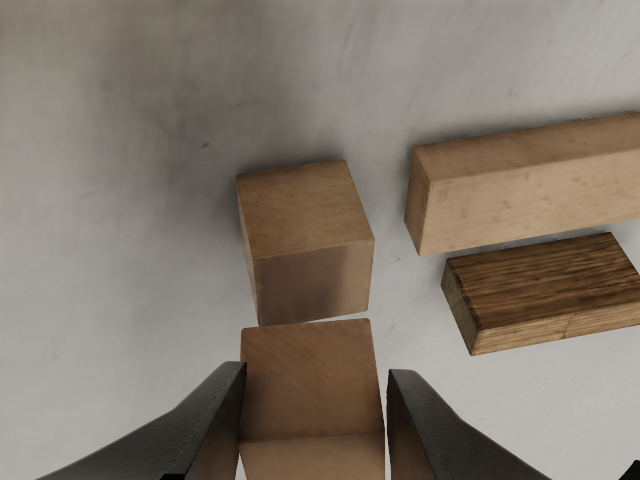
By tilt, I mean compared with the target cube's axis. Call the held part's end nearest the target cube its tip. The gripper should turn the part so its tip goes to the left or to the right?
So the tip goes to the left.
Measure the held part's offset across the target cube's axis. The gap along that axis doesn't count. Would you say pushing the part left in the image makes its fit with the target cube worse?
Yes
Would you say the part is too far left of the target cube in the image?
Yes
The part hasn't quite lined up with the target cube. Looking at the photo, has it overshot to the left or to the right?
It has overshot to the left.
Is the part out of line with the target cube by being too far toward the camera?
No
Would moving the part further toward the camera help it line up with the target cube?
Yes
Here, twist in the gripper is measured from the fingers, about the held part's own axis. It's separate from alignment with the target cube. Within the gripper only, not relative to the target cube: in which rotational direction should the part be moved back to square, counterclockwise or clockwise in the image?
Clockwise
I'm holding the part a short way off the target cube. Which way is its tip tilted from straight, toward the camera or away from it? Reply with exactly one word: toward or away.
away
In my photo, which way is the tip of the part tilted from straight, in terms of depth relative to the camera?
Away from the camera
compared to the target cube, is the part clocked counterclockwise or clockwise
counterclockwise
